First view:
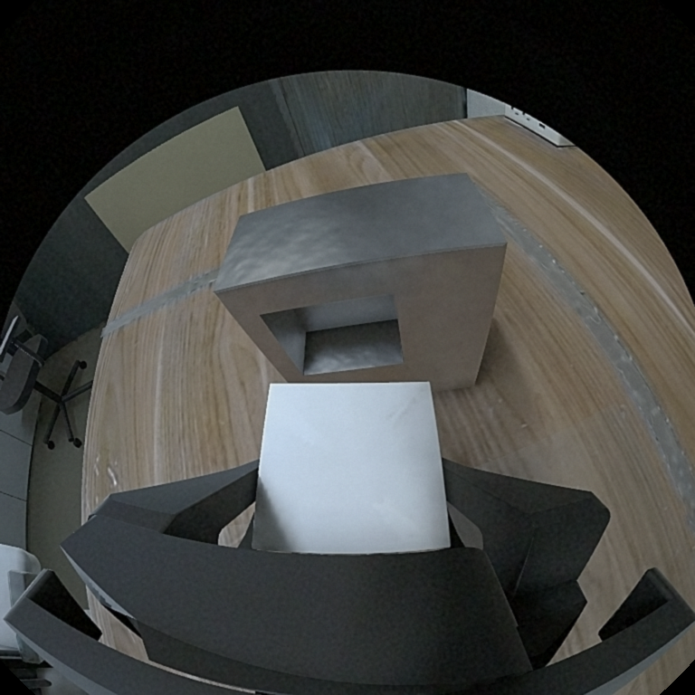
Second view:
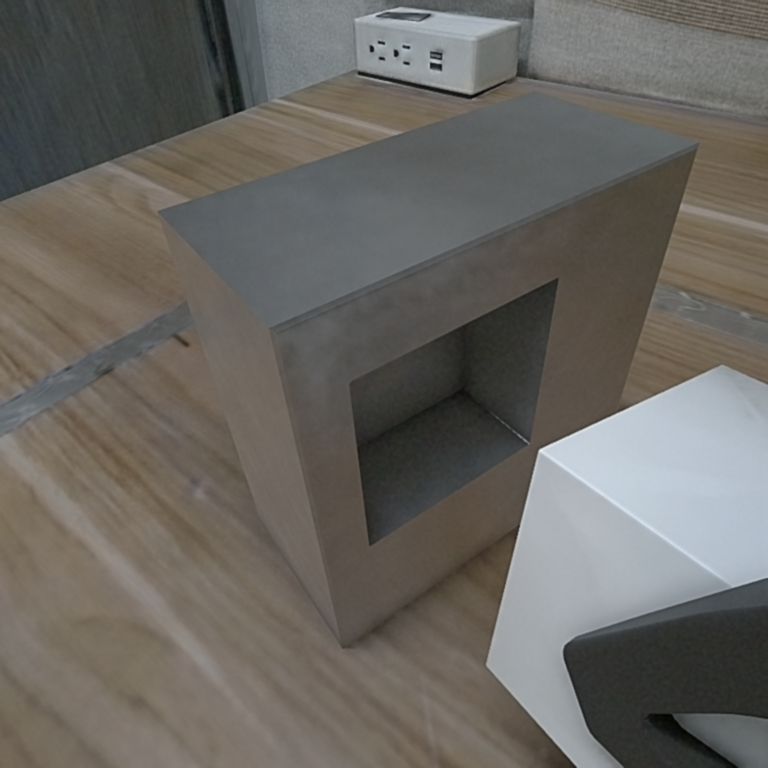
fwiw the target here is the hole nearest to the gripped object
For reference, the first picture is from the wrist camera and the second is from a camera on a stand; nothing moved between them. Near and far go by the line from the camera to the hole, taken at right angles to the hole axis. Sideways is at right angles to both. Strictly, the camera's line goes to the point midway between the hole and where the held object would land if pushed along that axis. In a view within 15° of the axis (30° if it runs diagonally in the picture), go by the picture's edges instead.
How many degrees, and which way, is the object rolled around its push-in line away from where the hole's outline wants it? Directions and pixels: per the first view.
12.0° clockwise.

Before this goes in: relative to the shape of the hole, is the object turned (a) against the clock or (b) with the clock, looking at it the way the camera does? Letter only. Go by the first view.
b

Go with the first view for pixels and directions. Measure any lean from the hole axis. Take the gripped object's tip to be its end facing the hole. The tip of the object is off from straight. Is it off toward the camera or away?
away

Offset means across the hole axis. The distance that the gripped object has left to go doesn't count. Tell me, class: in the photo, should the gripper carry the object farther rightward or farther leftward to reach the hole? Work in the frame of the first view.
It should carry it farther leftward.

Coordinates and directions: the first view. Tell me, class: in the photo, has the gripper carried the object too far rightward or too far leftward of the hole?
It has carried it too far rightward.

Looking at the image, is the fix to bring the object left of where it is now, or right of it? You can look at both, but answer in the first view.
The fix is to bring it left.

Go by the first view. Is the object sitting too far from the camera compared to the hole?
No

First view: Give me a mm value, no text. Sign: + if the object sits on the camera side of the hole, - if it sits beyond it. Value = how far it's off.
2.3
